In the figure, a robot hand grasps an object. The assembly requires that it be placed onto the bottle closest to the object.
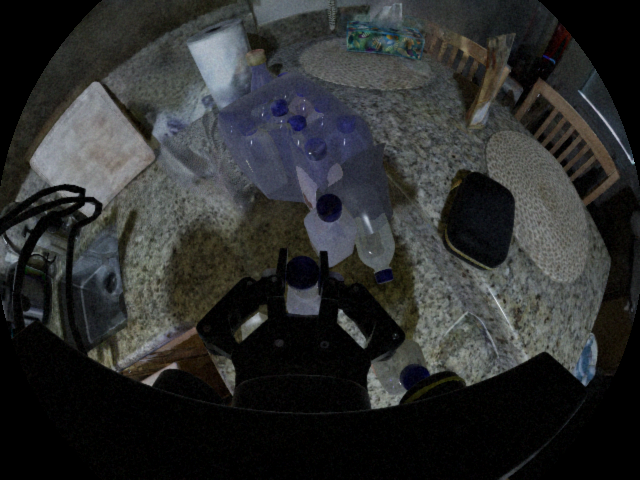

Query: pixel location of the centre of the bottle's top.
(305, 286)

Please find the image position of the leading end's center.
(301, 275)

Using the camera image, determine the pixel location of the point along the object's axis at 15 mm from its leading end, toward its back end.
(302, 272)

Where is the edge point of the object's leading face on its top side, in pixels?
(302, 259)

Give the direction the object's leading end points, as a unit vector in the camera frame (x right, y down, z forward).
[-0.09, 0.32, 0.94]

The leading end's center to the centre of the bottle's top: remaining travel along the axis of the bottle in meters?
Unclear from nearly end-on: about 0.010 to 0.034 m. A side view would settle it.

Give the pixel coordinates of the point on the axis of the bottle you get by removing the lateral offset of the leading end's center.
(301, 282)

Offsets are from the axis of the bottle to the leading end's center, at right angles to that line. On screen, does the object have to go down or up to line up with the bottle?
Down

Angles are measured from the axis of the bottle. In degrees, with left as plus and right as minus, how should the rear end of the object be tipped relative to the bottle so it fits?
+10°
